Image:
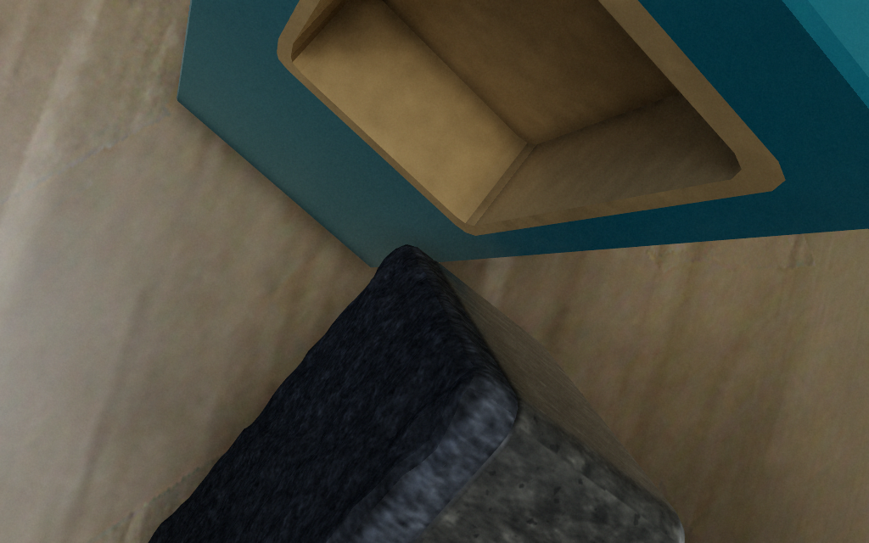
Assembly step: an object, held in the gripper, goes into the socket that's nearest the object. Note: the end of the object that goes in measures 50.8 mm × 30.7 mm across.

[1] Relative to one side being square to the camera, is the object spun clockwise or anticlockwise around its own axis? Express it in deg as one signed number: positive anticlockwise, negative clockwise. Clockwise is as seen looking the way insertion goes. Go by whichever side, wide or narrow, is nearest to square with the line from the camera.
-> -28.4
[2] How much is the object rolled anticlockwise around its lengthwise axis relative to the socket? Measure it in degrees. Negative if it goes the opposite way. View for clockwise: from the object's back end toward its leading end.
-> -2.9
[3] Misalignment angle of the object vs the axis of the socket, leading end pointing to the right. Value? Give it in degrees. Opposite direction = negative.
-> 3.3
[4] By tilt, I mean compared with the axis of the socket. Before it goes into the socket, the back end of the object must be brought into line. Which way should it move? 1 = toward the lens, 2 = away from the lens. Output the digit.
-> 1
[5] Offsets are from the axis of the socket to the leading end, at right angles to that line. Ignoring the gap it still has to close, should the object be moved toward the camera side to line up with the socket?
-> Yes
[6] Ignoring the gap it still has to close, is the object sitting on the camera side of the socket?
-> No
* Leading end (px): [523, 354]
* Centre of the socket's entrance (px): [456, 100]
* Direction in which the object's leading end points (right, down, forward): [0.64, -0.76, -0.12]
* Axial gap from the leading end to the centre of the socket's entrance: 13.8 mm
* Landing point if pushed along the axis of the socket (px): [584, 268]
